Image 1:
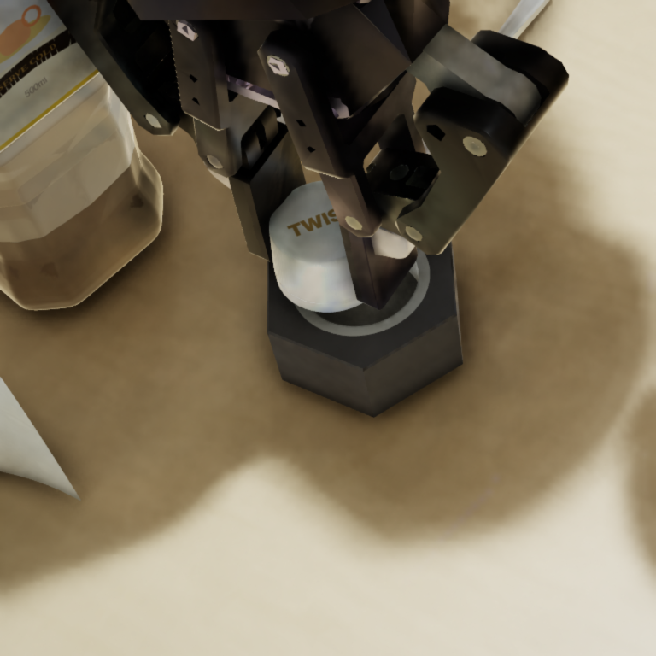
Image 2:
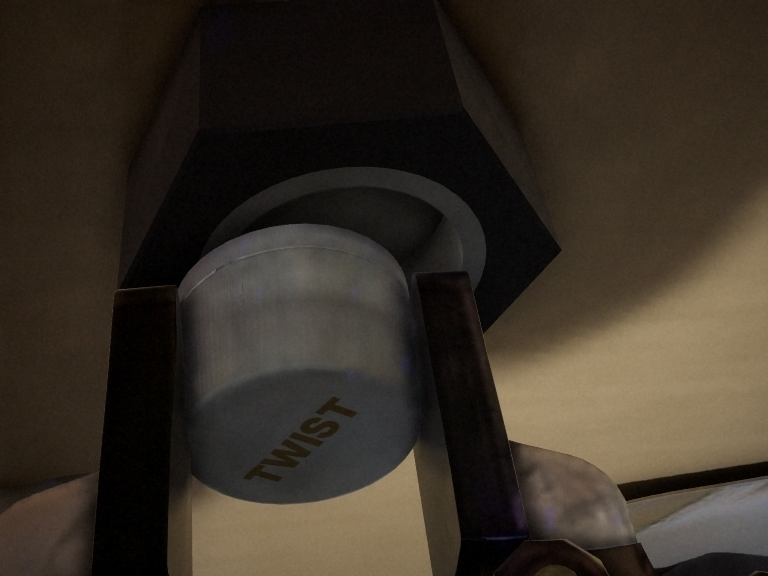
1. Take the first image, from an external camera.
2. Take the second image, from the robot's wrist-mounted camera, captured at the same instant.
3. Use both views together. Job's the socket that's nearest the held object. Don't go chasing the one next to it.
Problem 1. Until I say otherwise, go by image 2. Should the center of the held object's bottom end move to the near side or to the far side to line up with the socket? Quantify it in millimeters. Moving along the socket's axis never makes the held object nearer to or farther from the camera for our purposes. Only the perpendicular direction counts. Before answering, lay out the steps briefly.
Image 2: leading end at (291,309), socket at (343,275)
Image 1: leading end at (332,267), socket at (359,278)
Let g be the gap along the axis, d the offset away from image 2's camera, and s the offset to the right in image 2
s ≈ -7.4 mm
In image 2 it looks 3.7 mm out along the axis: 0.74 g + 0.67 d + 0.03 s = 3.7
In image 1 it looks 4.6 mm out along the axis: 0.58 g - 0.64 d - 0.51 s = 4.6
Solving: g = 3.6 mm, d = 1.9 mm
=> Near side, 1.9 mm
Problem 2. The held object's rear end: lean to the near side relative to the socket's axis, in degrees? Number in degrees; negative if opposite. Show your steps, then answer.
If it were straight, the held object would be seen about 50° from end-on
It's seen about 48° from end-on
Its rear end leans 50 - 48 = 2° to the near side, so its leading end points to the far side
=> 2
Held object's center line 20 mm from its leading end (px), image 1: (323,223)
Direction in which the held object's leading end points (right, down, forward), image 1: [0.11, 0.56, 0.82]
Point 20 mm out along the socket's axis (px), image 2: (358,395)
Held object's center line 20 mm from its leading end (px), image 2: (302,431)
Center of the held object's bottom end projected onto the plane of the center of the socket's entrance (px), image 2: (290,289)
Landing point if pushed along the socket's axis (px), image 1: (333,274)
